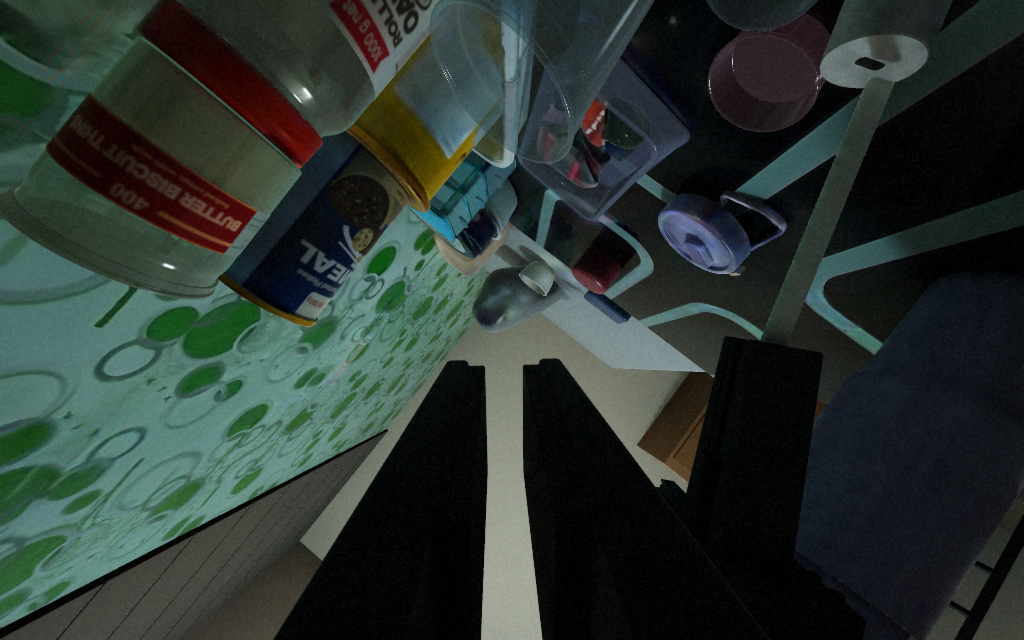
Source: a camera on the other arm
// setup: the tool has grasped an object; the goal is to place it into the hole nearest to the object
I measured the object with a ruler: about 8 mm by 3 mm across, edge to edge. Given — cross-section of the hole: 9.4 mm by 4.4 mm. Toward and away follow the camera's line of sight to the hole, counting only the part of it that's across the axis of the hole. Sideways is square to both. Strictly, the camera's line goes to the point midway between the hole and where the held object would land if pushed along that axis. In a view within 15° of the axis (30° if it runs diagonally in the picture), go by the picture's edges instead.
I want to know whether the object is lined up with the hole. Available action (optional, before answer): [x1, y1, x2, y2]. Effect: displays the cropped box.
[790, 30, 960, 200]
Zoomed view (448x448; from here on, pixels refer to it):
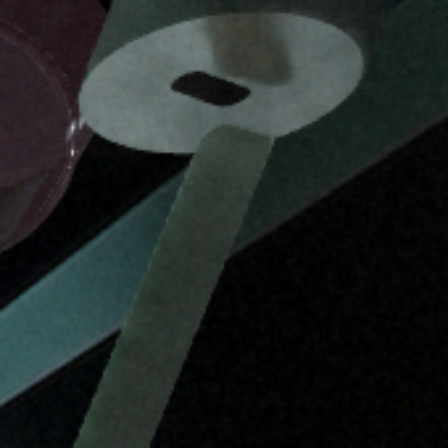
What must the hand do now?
Tilt the object's rear end 9° away from the camera, pivoting on its leading end. Roll it 10° clockwise, as seen from its rear end. Shift the object 5 mm left and 1 mm away from the camera. Then guide it straight in.
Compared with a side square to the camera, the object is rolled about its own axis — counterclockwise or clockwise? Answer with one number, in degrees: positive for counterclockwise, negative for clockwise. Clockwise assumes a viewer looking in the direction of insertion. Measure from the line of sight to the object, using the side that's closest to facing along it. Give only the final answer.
-26
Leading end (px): (238, 137)
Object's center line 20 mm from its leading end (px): (181, 275)
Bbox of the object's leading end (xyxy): [203, 123, 274, 152]
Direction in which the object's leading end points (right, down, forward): [0.39, -0.92, 0.02]
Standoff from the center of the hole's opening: 7 mm
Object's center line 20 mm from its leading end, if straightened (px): (176, 287)
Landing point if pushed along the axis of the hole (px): (261, 81)
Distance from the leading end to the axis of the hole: 5 mm
